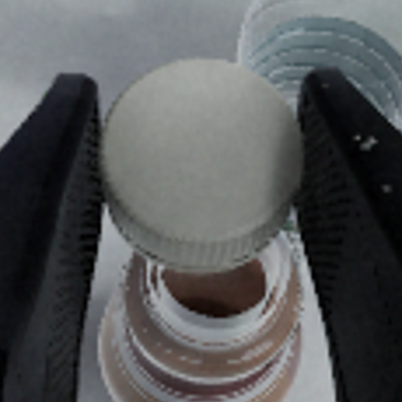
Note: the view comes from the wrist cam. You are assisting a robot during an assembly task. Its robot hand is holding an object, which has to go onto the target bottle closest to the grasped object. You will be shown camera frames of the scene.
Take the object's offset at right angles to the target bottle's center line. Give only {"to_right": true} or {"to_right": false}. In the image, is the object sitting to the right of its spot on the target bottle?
{"to_right": false}

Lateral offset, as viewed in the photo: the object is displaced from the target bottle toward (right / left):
Left

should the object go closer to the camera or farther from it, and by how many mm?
closer to the camera, 9.6 mm

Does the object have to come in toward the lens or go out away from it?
in
